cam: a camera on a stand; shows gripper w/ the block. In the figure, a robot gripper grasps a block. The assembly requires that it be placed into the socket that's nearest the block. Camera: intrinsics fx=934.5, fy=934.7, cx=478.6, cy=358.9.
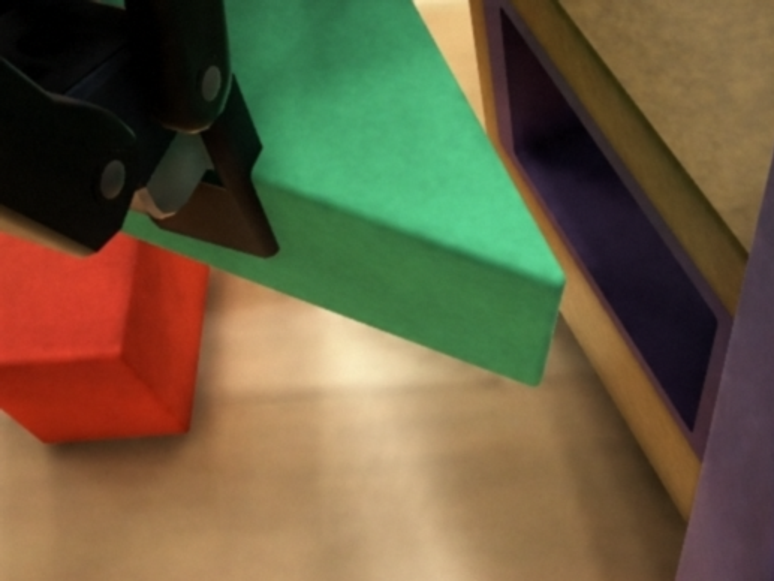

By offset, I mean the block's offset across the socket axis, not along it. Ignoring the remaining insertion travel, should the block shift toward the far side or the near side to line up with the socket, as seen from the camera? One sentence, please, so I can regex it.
It should shift toward the far side.

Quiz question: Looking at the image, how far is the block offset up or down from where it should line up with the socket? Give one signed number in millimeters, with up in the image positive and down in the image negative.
+20.5 mm

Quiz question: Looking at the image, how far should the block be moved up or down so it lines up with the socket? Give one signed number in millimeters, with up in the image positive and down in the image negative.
-20.5 mm

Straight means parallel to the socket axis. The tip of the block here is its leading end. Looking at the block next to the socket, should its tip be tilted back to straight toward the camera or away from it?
Its tip should be tilted back toward the camera.

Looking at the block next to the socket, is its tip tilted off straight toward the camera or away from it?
Its tip is tilted off away from the camera.
